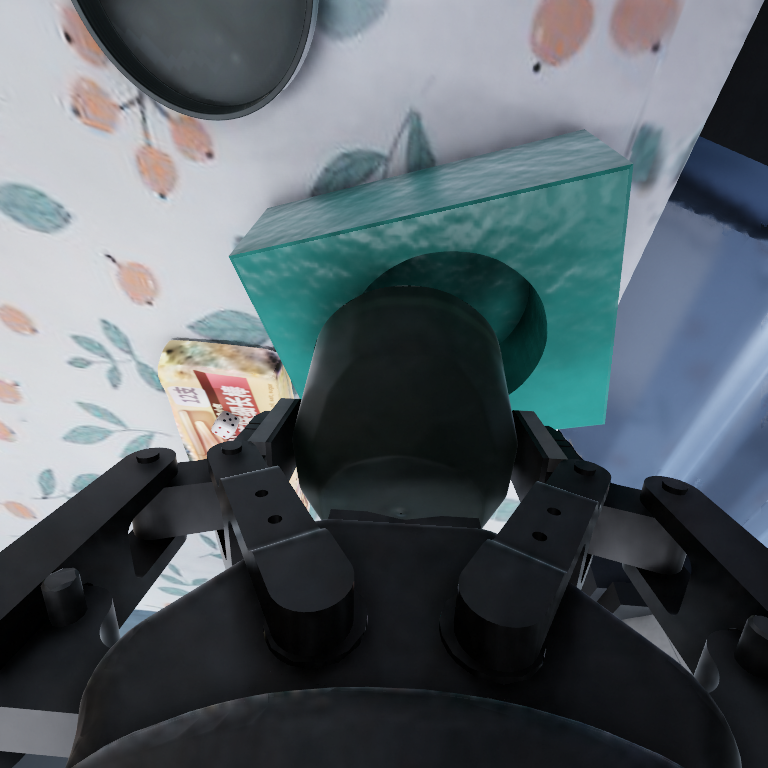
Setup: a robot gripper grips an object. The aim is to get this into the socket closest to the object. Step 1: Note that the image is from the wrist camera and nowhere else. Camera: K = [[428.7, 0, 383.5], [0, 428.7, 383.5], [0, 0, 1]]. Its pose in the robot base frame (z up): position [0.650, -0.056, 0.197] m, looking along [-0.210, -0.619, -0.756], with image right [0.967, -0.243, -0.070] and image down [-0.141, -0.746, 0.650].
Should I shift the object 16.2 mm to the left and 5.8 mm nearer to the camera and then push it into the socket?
Not yet. That move goes the wrong way. Tilt the object's rear end 3° further from the camera, pivoting on its leading end. Move the object 16.2 mm to the right and 5.8 mm nearer to the camera. Then slide it straight in.
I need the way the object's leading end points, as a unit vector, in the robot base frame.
[-0.02, -0.05, -1.00]
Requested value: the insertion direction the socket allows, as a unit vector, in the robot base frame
[0.00, 0.00, -1.00]
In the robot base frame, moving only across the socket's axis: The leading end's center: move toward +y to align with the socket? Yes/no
yes
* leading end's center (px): (406, 372)
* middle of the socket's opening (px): (445, 344)
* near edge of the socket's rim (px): (448, 250)
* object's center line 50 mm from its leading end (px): (403, 465)
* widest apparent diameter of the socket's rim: 200 px
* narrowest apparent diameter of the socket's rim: 162 px
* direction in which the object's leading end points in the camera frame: [0.06, -0.61, 0.79]
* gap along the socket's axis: 11.1 mm
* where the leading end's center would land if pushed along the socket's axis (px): (406, 356)
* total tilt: 3°
